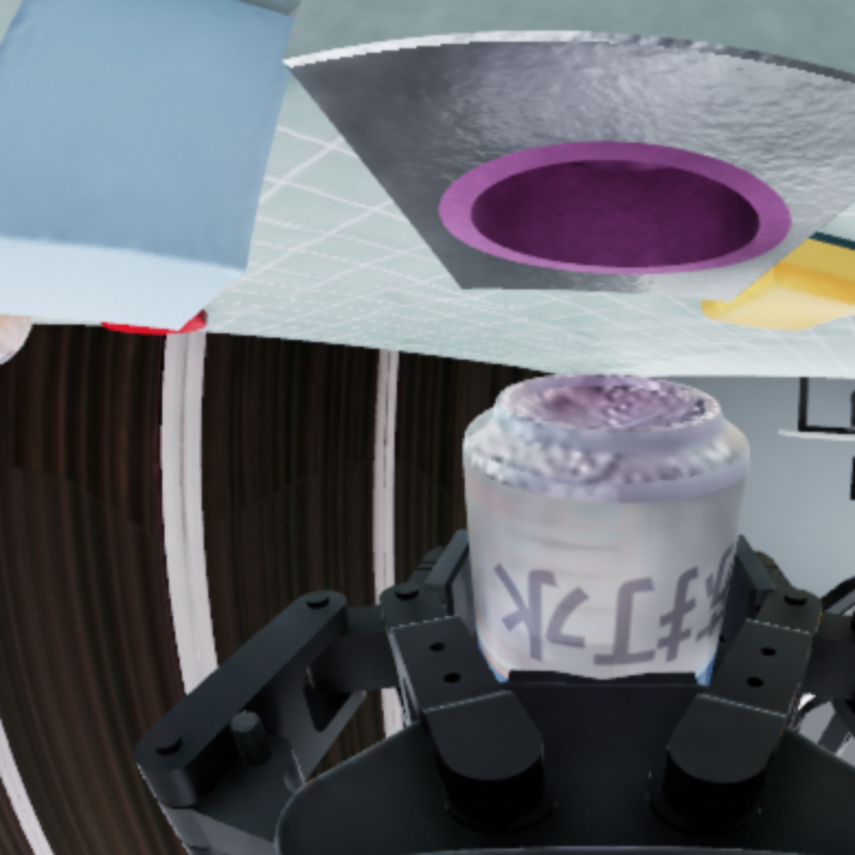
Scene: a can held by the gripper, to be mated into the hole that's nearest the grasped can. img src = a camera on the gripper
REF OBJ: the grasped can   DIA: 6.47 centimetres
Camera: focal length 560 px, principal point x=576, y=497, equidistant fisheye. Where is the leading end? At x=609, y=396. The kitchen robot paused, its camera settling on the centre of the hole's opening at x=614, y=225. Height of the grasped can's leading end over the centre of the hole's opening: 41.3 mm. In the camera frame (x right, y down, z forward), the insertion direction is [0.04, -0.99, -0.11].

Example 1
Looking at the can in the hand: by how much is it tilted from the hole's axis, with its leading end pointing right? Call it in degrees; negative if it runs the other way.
0

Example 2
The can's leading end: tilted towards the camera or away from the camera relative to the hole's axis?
Towards

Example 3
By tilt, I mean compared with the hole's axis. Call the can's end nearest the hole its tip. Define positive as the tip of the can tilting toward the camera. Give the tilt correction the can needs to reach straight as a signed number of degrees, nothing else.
-19

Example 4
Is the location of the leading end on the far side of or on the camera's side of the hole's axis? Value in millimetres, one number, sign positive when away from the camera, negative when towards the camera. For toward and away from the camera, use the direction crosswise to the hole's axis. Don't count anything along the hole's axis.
-3.7

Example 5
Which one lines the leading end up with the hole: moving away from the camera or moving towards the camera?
Away
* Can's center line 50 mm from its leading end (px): x=599, y=587
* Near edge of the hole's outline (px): x=616, y=160
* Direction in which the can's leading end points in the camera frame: [0.02, -0.91, -0.42]
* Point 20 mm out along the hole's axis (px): x=612, y=305
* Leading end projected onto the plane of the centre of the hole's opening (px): x=615, y=220
